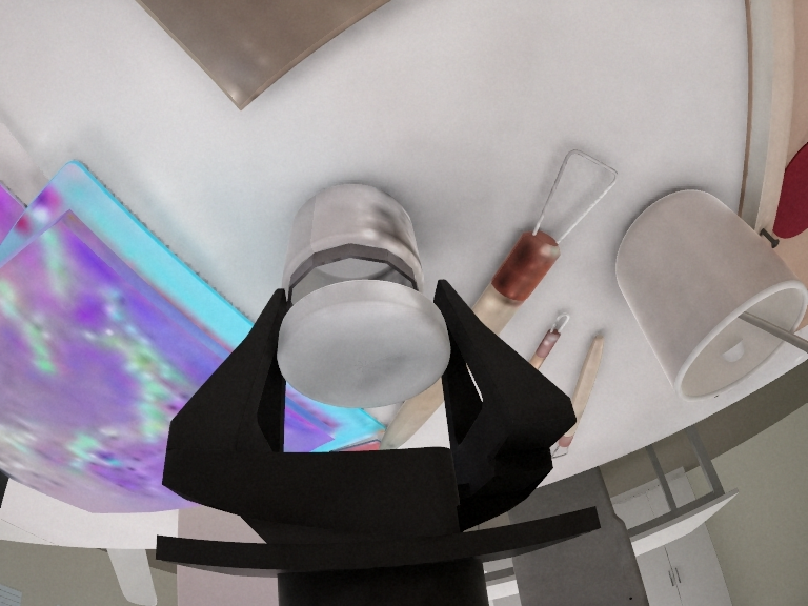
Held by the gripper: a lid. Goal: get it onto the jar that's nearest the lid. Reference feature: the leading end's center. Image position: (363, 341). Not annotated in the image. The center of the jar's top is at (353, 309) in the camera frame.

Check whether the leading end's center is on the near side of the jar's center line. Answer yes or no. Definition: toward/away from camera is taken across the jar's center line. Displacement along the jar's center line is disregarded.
Yes
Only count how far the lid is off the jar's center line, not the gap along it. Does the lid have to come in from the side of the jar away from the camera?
No
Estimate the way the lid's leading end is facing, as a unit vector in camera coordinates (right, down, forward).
[-0.11, -0.71, 0.69]
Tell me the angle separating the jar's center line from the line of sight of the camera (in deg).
45 degrees
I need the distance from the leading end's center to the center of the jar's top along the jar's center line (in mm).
19.1 mm
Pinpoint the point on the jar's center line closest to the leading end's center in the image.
(355, 346)
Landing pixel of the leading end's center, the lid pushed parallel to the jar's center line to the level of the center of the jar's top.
(361, 304)
